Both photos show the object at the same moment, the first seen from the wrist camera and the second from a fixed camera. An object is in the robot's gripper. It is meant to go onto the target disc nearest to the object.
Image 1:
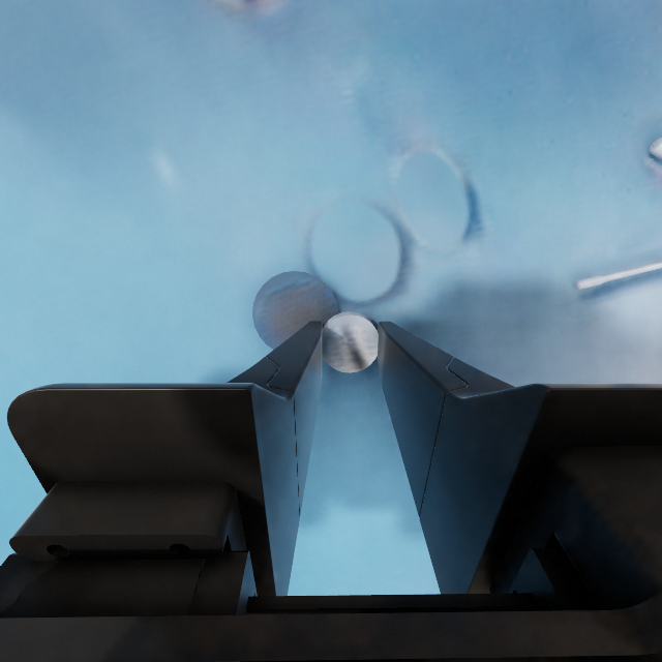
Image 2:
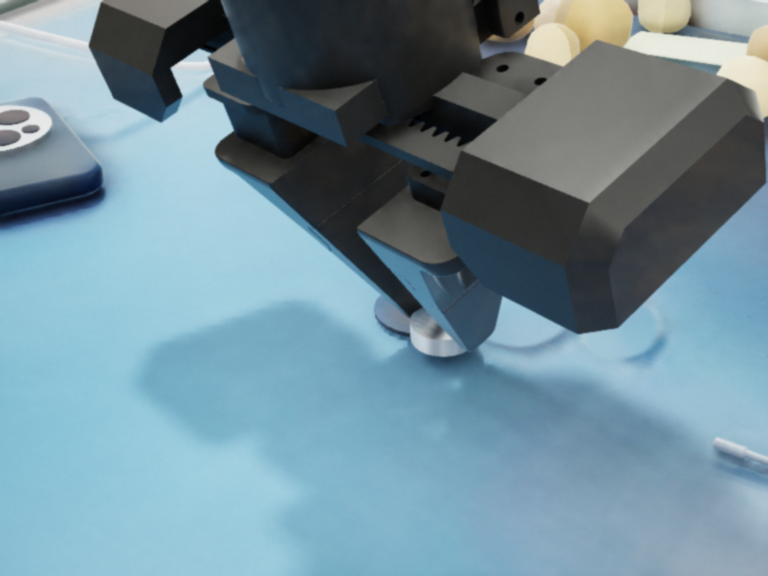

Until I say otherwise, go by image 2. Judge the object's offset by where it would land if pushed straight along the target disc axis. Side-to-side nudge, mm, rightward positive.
-7 mm
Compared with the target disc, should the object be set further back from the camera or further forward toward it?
Further back
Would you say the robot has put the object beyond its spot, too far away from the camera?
No
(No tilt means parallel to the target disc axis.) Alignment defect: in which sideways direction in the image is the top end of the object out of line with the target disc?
Left
